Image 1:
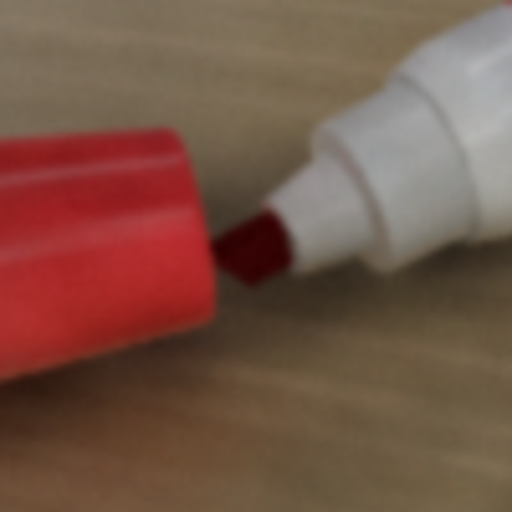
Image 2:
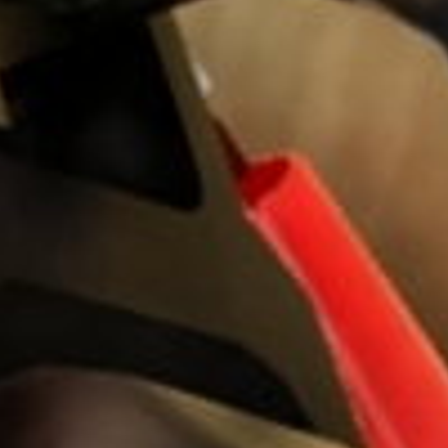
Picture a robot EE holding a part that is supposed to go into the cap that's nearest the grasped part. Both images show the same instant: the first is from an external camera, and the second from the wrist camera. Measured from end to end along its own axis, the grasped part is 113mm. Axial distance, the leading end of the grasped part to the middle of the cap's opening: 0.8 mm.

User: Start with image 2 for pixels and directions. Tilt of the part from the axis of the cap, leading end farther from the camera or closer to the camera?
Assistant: farther
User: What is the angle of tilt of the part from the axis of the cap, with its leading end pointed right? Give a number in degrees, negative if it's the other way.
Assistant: 14
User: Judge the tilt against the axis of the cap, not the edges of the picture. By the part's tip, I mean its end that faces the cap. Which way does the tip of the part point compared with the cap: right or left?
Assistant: Right
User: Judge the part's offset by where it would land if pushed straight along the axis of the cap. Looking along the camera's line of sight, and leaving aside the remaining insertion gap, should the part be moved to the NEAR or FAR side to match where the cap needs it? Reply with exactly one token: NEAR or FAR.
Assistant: NEAR
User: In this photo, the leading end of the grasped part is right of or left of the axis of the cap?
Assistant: right
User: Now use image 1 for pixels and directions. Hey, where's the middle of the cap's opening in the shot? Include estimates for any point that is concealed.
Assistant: (190, 226)
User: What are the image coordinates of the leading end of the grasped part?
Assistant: (209, 266)
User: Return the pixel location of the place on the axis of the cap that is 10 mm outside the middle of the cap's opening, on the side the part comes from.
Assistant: (311, 203)
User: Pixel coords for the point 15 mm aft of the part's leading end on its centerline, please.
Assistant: (370, 182)
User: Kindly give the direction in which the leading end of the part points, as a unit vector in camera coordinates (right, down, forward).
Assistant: [-0.85, 0.49, -0.17]
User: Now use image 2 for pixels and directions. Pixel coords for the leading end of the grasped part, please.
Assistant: (239, 175)
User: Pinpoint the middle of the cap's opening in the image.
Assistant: (213, 210)
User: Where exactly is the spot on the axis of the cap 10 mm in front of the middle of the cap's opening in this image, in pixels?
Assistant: (144, 91)
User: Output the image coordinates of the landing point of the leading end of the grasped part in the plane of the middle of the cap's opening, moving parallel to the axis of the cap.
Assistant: (244, 185)
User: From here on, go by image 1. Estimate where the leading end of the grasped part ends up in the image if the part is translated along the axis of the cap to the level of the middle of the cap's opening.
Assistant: (199, 268)
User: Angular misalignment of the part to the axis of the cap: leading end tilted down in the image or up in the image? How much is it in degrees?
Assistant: 16° down
